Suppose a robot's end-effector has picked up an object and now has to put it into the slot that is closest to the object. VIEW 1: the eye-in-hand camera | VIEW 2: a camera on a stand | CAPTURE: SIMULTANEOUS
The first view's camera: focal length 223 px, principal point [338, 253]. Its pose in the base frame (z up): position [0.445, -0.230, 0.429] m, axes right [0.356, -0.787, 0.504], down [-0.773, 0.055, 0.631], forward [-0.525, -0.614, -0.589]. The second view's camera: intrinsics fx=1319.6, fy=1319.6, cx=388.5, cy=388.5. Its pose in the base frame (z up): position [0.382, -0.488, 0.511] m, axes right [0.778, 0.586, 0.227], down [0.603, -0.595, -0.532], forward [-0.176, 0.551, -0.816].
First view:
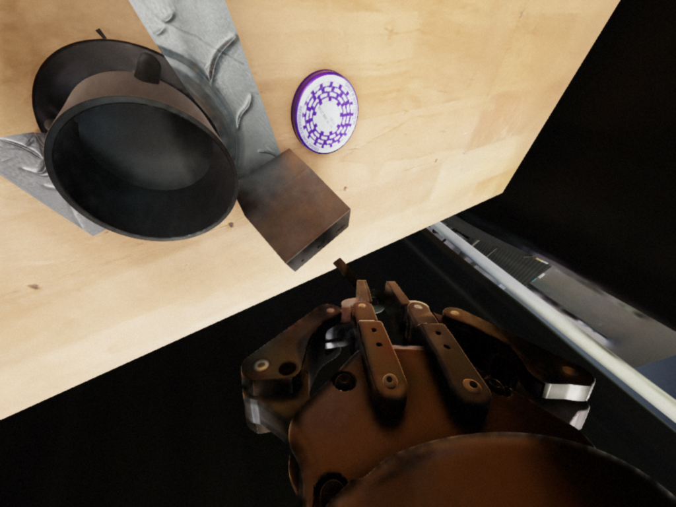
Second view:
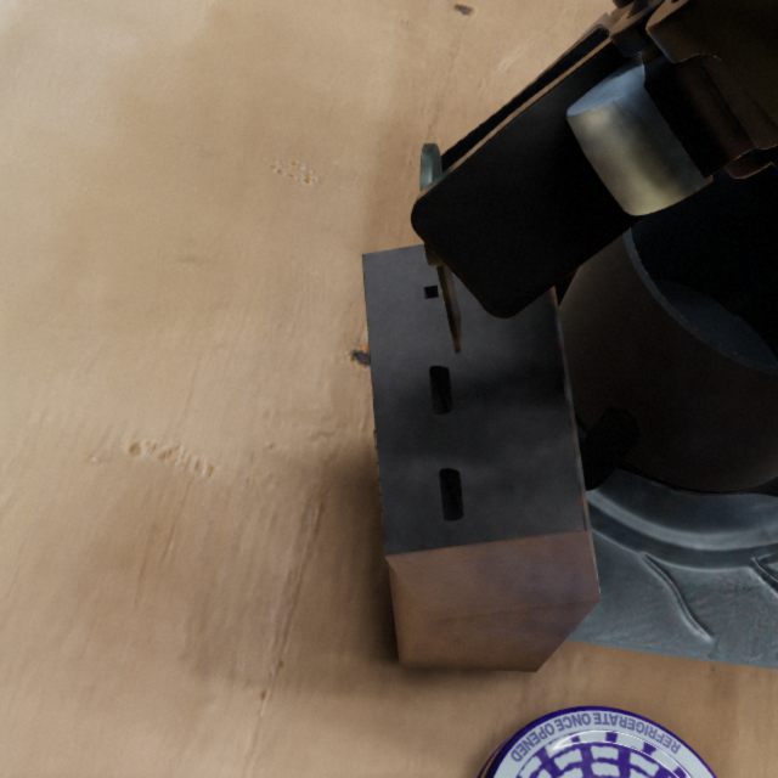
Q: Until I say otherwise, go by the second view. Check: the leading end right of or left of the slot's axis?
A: Right

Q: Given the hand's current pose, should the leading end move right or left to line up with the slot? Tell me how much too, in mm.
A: Left, 6.7 mm

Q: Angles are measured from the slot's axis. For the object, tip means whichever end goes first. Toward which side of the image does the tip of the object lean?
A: Left

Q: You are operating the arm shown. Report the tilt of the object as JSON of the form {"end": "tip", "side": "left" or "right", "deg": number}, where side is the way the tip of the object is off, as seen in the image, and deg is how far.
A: {"end": "tip", "side": "left", "deg": 3.8}

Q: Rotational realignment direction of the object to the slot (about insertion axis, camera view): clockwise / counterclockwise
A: counterclockwise

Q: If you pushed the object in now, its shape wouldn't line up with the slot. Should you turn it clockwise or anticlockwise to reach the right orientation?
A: Turn it anticlockwise.
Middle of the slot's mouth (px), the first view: [322, 244]
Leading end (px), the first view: [336, 260]
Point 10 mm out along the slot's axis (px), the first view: [329, 252]
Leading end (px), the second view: [458, 335]
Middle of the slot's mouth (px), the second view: [441, 389]
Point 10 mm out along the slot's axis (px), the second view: [432, 368]
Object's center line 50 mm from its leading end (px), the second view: [430, 186]
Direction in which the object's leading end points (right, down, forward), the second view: [0.13, 0.40, 0.91]
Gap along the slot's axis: 19.9 mm
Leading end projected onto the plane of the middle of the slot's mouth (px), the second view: [473, 379]
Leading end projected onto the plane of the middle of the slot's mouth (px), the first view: [320, 242]
